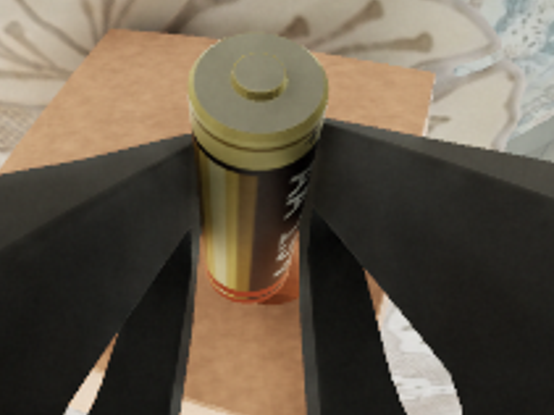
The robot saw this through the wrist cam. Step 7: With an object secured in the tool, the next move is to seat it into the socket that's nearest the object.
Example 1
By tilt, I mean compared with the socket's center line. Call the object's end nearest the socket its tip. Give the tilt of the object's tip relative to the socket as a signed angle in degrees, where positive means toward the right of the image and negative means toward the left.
-5°
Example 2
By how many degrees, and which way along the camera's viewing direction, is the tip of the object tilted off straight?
13° away from the camera
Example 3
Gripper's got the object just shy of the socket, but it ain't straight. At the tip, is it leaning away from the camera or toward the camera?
Away
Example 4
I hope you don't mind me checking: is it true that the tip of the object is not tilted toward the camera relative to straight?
Yes
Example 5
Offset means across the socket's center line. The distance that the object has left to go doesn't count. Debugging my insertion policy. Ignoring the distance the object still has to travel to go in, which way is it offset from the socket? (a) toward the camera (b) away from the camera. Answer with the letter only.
a
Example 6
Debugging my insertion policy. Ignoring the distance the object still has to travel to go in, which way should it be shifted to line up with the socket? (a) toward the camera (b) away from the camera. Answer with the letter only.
b
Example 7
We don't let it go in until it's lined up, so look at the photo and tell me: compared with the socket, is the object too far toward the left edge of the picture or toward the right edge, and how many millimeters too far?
Toward the left edge, 4.5 mm
